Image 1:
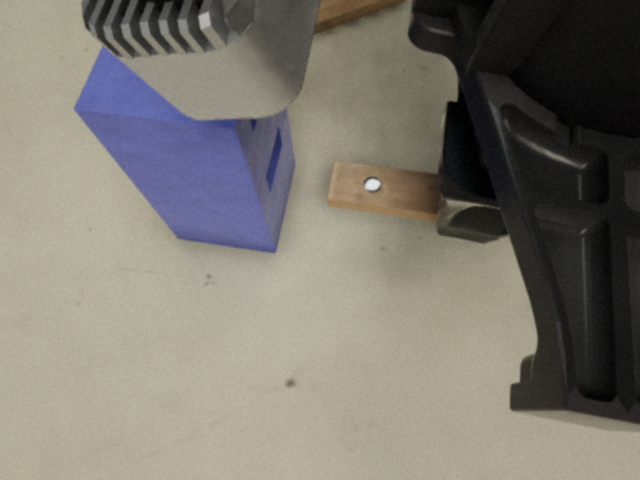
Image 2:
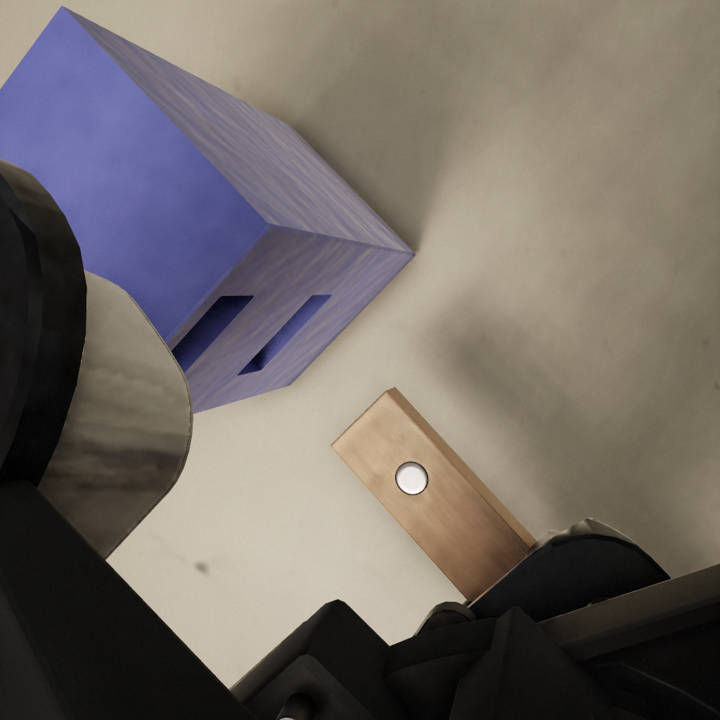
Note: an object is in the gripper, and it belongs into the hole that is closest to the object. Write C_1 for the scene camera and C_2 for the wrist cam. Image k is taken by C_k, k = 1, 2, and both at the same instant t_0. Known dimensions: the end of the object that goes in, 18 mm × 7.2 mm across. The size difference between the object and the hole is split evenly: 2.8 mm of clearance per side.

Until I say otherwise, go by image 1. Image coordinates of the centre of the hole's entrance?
[274, 160]

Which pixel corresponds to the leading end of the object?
[330, 183]

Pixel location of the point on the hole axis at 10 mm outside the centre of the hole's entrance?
[299, 163]

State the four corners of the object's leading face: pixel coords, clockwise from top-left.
[333, 159], [334, 168], [326, 206], [326, 198]

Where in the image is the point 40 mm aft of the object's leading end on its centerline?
[429, 196]

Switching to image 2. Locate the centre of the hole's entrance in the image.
[285, 334]

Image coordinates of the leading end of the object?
[362, 415]

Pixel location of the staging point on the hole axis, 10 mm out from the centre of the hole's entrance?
[317, 369]

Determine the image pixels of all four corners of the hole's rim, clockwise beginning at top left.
[312, 294], [332, 294], [261, 370], [236, 375]

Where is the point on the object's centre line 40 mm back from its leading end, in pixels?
[491, 556]

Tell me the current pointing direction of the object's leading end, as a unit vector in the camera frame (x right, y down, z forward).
[-0.67, -0.73, 0.15]

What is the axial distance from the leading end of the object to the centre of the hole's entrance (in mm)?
22.7 mm

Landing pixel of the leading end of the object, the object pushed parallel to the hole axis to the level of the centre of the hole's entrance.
[292, 340]

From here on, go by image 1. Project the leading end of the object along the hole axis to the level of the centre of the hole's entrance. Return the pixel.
[275, 175]

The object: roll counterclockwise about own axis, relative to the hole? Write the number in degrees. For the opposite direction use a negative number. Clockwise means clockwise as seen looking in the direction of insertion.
1

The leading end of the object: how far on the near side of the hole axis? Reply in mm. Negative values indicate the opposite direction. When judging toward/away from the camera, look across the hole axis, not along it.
-5.9

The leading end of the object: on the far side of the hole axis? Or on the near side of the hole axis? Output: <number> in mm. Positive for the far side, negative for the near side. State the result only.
5.9

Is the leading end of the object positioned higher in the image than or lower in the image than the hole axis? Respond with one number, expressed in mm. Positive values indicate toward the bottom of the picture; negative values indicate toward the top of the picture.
6.1

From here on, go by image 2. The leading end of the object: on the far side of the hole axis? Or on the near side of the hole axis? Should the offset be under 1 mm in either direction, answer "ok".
far side

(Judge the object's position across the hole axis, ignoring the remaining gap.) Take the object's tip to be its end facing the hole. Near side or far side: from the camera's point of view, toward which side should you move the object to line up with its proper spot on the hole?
Near side

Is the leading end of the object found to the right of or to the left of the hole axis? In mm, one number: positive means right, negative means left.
0.2
